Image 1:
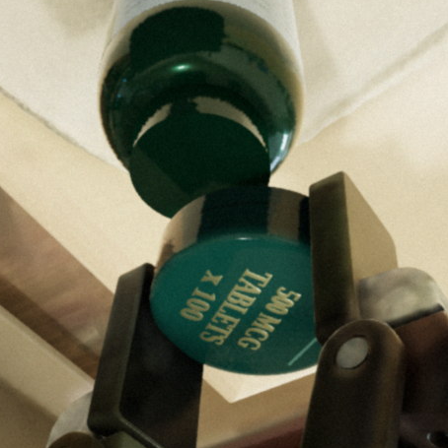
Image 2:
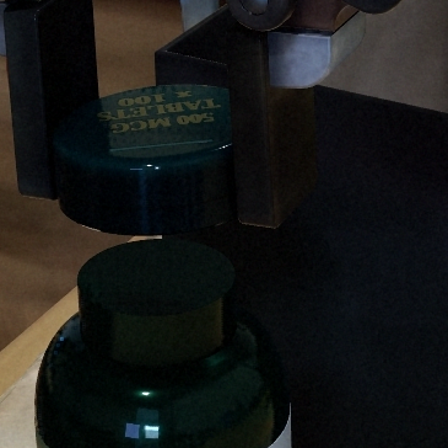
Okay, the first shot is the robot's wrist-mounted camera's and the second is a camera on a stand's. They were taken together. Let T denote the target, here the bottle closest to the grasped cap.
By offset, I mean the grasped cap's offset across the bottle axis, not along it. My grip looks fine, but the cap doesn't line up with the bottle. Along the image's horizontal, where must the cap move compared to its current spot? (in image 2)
To the left of it.

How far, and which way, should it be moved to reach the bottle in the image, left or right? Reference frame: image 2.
2.7 mm left

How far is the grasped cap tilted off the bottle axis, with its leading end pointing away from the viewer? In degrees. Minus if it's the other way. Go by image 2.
-5

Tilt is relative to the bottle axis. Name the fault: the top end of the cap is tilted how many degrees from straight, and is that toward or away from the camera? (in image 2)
5 degrees away from the camera

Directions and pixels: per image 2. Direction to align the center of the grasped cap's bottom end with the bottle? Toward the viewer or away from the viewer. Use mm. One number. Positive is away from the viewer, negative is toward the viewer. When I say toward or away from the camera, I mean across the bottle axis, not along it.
12.2

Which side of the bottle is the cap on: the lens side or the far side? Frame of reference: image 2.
the lens side

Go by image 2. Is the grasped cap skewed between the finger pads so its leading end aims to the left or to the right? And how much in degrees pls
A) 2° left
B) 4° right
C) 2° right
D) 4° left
C

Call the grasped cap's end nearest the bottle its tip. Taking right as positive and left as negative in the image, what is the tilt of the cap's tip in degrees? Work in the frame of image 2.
3°

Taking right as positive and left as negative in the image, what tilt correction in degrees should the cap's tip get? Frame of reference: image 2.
-3°
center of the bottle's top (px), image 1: (200, 172)
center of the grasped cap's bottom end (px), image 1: (259, 261)
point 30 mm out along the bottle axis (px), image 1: (197, 270)
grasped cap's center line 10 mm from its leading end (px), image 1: (257, 299)
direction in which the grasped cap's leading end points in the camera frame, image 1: [0.03, -0.71, 0.71]
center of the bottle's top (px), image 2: (156, 276)
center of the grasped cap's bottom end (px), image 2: (166, 192)
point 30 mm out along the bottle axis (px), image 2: (149, 135)
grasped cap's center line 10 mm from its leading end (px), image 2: (161, 141)
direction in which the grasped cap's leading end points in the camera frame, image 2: [0.09, 0.91, 0.39]
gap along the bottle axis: 24.2 mm
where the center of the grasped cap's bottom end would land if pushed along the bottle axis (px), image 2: (171, 307)
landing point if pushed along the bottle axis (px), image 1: (255, 185)
